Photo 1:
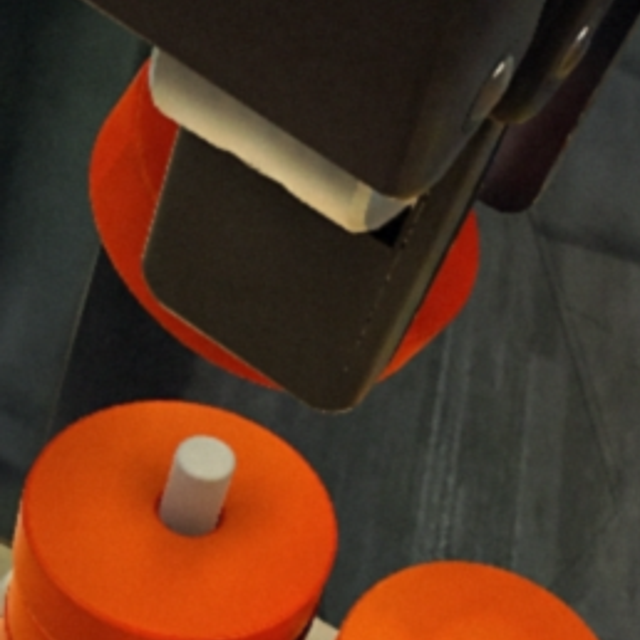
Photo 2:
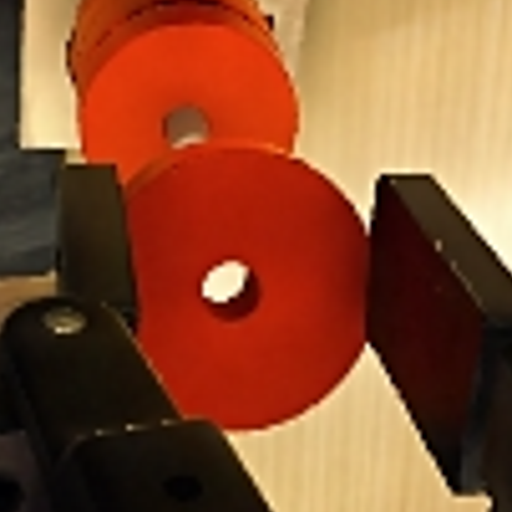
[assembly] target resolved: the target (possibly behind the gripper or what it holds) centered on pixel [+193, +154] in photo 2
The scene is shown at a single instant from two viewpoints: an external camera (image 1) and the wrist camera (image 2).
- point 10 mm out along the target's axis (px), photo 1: (225, 399)
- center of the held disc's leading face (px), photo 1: (270, 234)
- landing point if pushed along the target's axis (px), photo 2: (194, 158)
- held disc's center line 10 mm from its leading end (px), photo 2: (238, 292)
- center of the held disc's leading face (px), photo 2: (223, 274)
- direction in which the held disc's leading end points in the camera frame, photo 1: [-0.63, 0.45, 0.64]
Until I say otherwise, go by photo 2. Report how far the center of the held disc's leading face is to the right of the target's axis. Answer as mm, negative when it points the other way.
0
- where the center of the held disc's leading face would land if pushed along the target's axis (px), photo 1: (201, 454)
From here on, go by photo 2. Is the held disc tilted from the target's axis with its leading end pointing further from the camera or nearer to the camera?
further
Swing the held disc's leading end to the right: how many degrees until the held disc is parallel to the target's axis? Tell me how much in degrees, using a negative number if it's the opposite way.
7
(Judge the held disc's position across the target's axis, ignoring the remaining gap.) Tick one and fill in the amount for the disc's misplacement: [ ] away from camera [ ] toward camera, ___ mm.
Away from camera, 1 mm
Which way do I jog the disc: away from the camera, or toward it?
toward
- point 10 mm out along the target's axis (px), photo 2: (200, 184)
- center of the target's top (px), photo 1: (207, 456)
